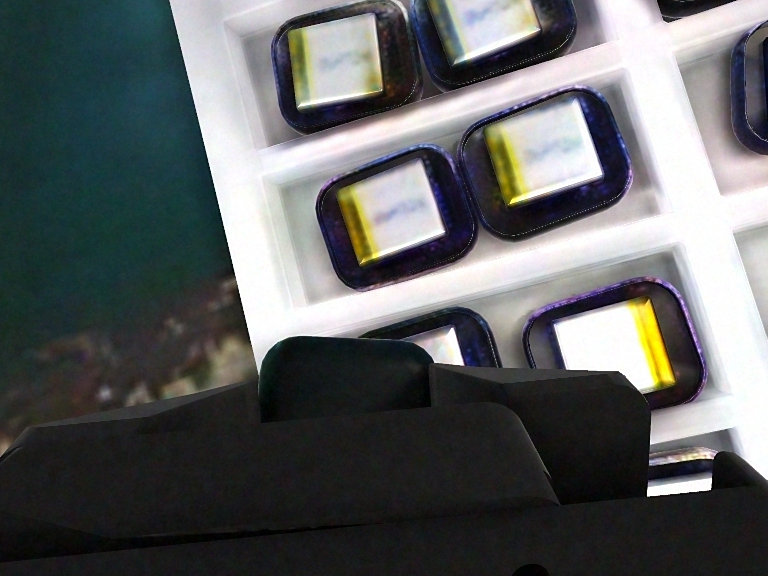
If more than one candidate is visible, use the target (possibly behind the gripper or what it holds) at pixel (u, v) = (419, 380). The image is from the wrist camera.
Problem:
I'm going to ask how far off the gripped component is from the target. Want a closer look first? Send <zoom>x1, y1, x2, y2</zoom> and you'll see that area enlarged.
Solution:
<zoom>220, 236, 560, 576</zoom>
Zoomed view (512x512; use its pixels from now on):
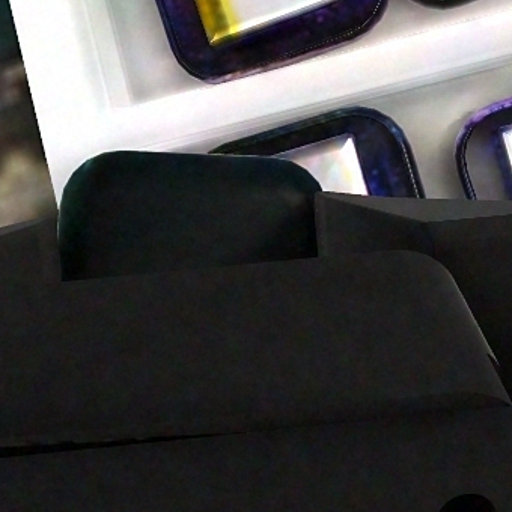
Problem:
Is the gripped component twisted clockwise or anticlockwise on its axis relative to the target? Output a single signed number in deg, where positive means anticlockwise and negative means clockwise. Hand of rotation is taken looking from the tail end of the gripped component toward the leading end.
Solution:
-18
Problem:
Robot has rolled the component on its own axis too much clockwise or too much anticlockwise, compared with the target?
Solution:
clockwise
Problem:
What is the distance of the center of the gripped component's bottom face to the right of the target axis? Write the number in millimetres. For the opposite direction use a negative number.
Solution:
-13.8
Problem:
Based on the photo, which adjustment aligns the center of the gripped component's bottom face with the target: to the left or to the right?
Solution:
right
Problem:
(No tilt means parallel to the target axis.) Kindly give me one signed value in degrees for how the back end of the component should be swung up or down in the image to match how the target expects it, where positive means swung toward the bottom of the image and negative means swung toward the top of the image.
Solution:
+5°
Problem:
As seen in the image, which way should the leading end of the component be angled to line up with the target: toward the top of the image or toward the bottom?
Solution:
top
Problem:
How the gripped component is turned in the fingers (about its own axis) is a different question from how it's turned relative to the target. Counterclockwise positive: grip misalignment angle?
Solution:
-8°
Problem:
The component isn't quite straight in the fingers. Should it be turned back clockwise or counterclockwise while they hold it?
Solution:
It should be turned back counterclockwise, 8 degrees.
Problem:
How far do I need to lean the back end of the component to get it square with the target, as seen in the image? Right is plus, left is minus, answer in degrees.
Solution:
-12°
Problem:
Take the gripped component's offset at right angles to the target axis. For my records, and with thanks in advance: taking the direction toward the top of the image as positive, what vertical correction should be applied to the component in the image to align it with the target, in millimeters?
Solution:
+6.0 mm
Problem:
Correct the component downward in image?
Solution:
No
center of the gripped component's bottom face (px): (191, 266)
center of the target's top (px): (300, 217)
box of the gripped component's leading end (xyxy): [47, 147, 331, 389]
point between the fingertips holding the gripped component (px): (188, 241)
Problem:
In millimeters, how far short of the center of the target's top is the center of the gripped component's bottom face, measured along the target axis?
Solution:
Can't tell exactly from nearly end-on: probably 21 to 42 mm. A side view would help.
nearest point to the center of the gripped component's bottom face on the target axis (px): (272, 232)
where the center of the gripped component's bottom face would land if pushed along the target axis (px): (232, 246)
